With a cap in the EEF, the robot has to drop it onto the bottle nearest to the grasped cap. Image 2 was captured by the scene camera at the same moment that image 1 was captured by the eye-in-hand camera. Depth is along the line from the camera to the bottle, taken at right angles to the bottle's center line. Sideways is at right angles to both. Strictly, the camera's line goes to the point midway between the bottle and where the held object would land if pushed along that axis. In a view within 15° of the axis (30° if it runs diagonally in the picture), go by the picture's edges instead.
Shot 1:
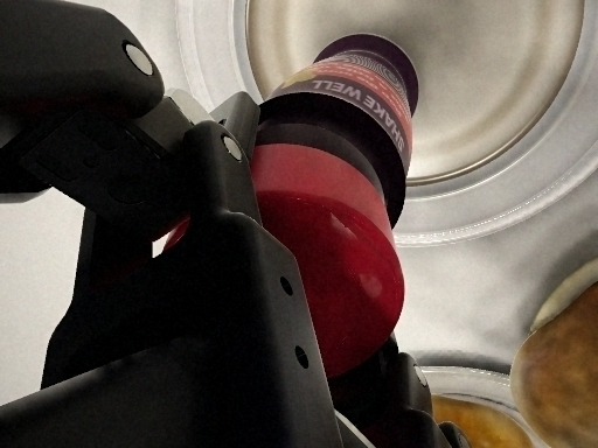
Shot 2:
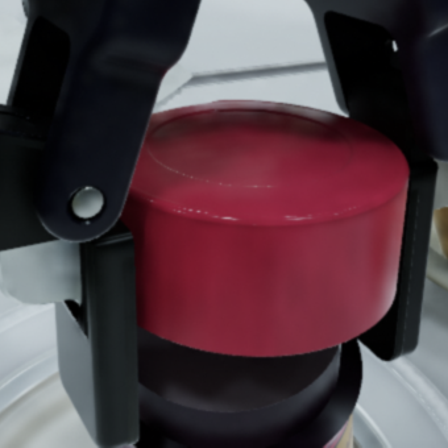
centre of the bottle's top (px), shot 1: (300, 204)
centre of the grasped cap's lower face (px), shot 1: (283, 242)
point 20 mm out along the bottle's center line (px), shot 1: (277, 246)
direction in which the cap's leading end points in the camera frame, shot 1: [0.01, -0.52, 0.85]
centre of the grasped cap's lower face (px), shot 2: (242, 265)
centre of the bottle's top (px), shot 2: (222, 310)
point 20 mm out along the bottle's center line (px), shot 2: (220, 227)
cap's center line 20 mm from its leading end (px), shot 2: (247, 156)
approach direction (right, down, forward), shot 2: [0.08, 0.82, 0.57]
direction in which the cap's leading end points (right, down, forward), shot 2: [0.01, 0.93, 0.36]
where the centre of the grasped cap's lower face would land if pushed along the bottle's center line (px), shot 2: (242, 316)
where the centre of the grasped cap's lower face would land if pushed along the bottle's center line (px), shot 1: (296, 216)
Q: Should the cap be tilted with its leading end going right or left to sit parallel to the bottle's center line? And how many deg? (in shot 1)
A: right, 13 degrees
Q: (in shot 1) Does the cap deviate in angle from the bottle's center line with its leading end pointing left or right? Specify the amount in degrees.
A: left, 13 degrees
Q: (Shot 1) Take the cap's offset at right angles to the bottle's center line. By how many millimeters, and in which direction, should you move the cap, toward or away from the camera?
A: 3.7 mm toward the camera
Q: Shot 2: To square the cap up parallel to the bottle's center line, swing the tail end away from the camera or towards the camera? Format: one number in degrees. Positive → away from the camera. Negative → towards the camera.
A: -14
